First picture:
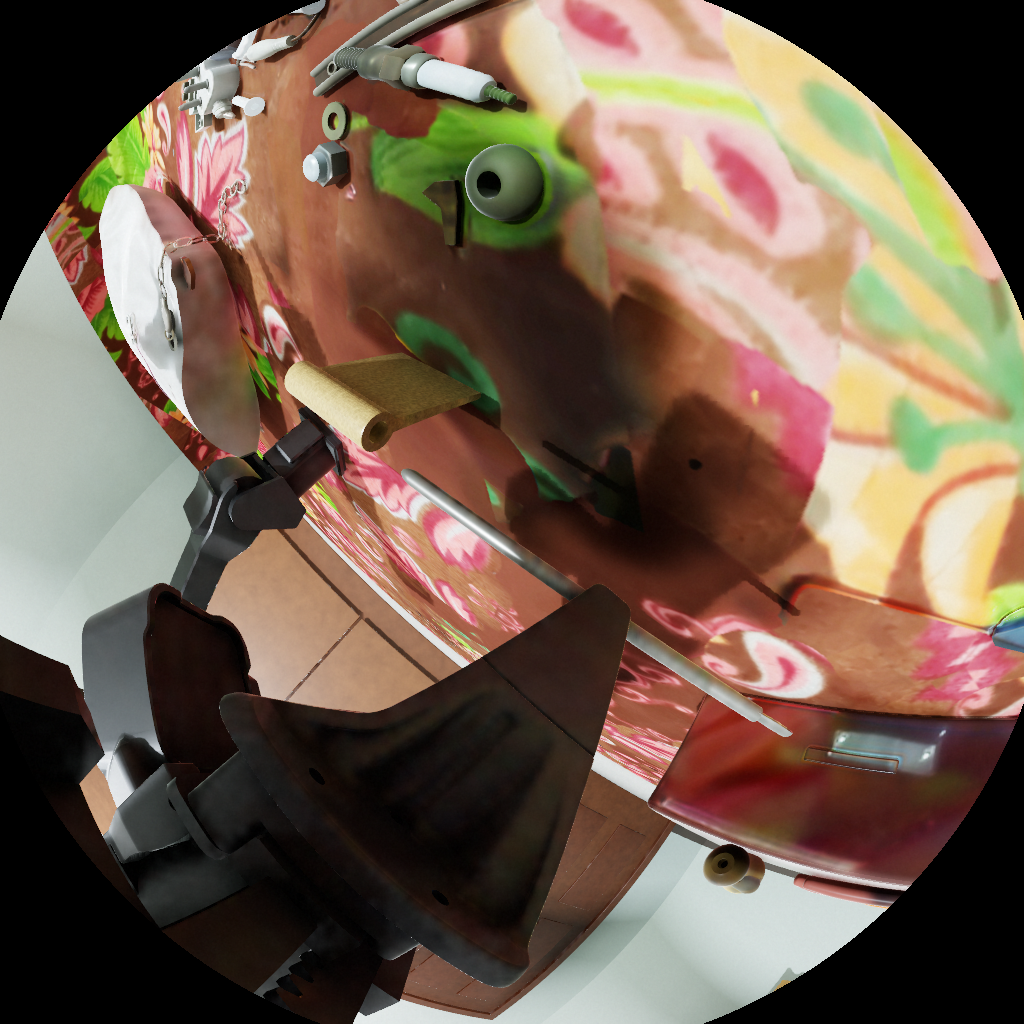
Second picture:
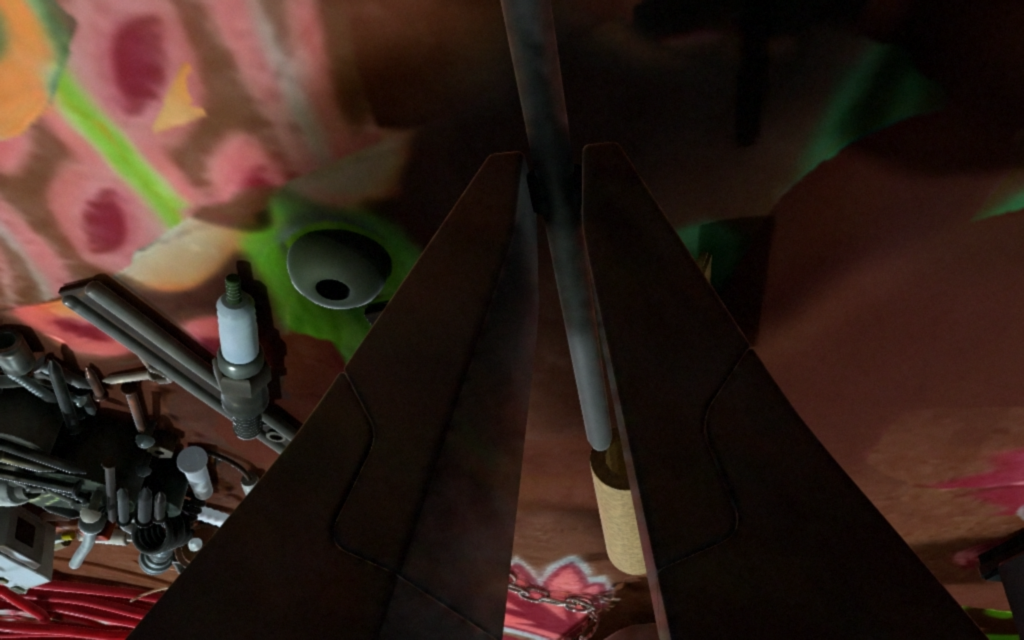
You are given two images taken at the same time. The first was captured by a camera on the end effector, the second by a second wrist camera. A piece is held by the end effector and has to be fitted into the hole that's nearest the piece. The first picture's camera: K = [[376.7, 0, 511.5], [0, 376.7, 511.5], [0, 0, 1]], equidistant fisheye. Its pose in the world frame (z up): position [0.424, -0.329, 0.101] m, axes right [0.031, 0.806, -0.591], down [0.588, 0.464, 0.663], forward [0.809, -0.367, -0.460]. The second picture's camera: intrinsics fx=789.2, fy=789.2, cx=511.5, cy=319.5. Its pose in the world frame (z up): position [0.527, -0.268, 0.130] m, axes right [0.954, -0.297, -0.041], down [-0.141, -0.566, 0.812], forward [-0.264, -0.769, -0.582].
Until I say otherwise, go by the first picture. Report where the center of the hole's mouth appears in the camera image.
(378, 432)

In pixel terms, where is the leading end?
(402, 470)

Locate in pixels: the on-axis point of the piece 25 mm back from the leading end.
(467, 518)

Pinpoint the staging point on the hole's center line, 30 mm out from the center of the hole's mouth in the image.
(443, 477)

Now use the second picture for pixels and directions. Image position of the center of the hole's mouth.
(625, 457)

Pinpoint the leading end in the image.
(601, 446)

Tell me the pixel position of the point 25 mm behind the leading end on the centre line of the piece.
(589, 376)

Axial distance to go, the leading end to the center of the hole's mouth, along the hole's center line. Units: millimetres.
21.0 mm

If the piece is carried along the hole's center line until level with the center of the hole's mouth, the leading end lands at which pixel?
(608, 492)

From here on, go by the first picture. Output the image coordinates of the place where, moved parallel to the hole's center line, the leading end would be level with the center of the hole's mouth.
(358, 438)

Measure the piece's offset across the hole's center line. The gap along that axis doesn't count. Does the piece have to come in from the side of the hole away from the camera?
No

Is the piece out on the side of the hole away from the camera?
No

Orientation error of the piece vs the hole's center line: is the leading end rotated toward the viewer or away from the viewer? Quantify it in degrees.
0°

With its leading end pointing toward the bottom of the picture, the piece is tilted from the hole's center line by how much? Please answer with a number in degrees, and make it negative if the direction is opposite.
0
